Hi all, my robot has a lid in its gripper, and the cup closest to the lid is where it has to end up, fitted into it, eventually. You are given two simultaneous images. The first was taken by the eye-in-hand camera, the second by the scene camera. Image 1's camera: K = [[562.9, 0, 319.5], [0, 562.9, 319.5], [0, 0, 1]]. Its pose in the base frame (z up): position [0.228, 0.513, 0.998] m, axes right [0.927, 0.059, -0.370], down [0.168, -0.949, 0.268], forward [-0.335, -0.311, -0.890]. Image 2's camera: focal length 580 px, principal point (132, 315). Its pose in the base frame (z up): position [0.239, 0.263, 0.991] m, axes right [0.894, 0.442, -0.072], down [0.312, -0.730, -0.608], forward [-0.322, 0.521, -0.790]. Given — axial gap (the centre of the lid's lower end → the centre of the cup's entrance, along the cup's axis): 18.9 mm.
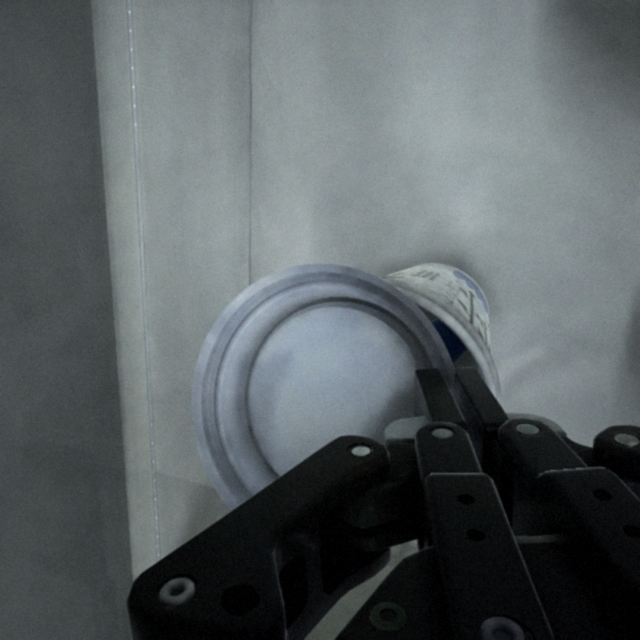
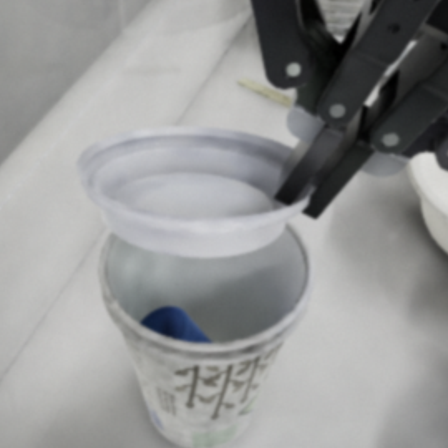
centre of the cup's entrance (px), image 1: (372, 400)
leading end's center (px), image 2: (192, 212)
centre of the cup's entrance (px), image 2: (204, 260)
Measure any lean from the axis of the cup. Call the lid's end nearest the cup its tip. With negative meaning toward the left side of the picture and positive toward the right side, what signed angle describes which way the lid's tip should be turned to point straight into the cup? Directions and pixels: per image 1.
-2°
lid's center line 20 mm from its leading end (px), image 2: (196, 165)
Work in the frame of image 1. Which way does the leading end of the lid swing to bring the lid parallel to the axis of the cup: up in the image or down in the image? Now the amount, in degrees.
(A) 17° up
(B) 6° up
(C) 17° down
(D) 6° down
A
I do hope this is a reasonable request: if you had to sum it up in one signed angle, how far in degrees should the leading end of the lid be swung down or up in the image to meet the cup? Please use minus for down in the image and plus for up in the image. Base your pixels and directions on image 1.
+17°
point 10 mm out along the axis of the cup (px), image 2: (205, 243)
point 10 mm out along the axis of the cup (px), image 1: (364, 411)
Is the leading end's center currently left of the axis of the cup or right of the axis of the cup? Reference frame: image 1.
left
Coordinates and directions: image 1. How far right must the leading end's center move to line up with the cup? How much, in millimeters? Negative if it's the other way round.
7.7
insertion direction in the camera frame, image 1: [0.37, -0.27, 0.89]
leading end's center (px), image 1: (336, 402)
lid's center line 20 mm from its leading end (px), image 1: (313, 408)
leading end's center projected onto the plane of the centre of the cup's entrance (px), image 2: (192, 245)
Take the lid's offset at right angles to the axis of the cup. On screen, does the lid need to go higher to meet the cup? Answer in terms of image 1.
No
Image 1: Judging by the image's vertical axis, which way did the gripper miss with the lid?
Up
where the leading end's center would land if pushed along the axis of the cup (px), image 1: (353, 382)
